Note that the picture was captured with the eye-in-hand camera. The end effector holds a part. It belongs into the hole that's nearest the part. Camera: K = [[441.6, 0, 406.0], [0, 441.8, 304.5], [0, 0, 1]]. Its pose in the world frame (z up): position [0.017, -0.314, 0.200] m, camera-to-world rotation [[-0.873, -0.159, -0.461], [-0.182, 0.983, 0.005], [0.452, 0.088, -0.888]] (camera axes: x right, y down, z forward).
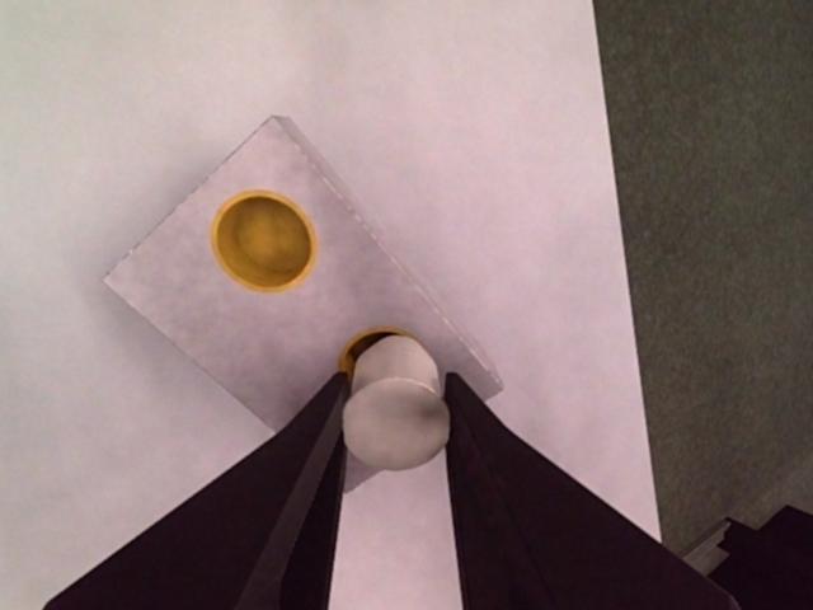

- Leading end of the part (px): (396, 372)
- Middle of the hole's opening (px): (384, 368)
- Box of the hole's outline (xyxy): [343, 331, 425, 403]
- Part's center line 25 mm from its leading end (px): (395, 424)
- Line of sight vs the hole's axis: 30 degrees
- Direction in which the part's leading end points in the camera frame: [-0.02, -0.36, 0.93]
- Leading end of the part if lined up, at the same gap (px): (384, 372)
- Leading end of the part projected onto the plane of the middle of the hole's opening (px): (396, 368)

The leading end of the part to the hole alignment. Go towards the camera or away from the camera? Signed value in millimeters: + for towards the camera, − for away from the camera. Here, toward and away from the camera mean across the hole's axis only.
0

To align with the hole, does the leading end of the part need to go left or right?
Left

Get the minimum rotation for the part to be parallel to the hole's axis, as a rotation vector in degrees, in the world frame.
[-1, -1, 1]

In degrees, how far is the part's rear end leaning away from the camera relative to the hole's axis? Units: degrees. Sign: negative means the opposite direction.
-1

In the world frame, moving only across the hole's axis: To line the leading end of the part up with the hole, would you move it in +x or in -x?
+x

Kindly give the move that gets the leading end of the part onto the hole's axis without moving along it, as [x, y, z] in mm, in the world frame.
[3.1, 0.6, -1.5]
